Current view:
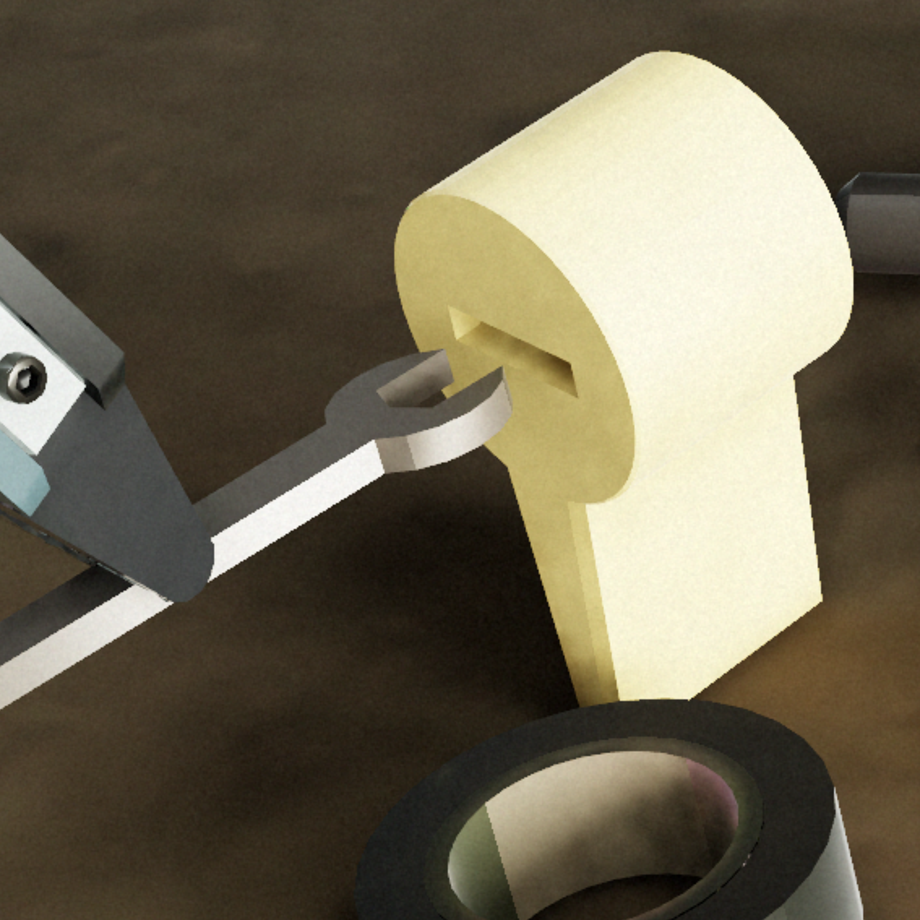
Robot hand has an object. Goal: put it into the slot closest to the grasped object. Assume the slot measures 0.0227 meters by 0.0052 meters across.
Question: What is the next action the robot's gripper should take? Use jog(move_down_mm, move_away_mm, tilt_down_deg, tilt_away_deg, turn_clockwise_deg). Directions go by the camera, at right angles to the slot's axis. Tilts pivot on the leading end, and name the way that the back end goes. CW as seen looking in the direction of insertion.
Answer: jog(0.0, 2.1, 2, 2, 8)
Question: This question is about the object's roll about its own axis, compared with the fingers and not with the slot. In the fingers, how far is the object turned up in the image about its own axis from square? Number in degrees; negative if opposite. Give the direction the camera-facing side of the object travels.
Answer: -0.1
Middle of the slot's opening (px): [512, 351]
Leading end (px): [478, 373]
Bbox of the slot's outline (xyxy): [447, 305, 578, 398]
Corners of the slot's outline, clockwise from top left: [447, 305], [570, 362], [578, 398], [456, 340]
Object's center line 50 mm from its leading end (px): [152, 572]
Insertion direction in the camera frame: [0.72, -0.51, 0.47]
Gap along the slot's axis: 6.6 mm
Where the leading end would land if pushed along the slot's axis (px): [518, 346]
